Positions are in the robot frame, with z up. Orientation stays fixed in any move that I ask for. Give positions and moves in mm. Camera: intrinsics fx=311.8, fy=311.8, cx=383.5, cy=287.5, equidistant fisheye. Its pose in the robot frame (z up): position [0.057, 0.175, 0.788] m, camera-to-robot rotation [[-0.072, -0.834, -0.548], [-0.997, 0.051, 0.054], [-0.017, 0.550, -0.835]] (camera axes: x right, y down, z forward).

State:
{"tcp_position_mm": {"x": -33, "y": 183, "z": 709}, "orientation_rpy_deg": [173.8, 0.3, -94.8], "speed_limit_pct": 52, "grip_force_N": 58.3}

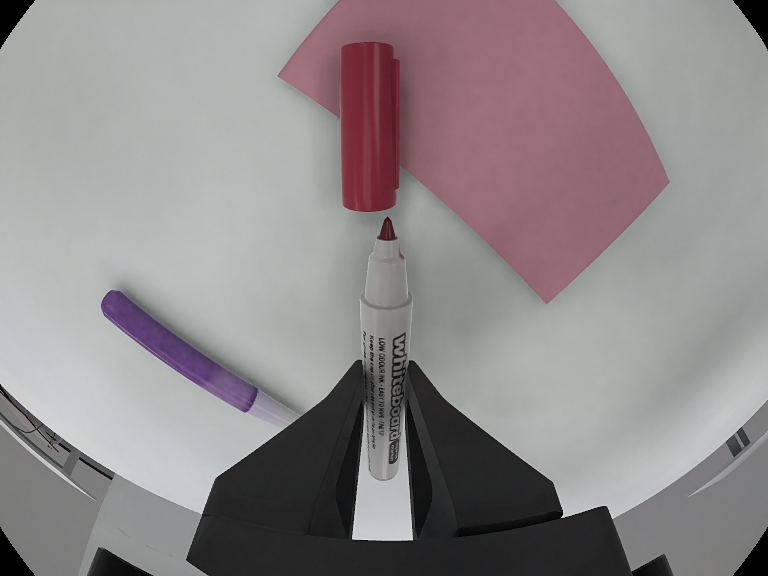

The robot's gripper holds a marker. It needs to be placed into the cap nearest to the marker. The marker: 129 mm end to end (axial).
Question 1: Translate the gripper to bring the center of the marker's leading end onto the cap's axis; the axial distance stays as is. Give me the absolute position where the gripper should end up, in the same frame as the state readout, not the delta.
{"x": -33, "y": 188, "z": 705}
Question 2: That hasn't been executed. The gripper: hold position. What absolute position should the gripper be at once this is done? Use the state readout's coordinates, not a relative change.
{"x": -33, "y": 183, "z": 709}
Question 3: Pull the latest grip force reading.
58.3 N
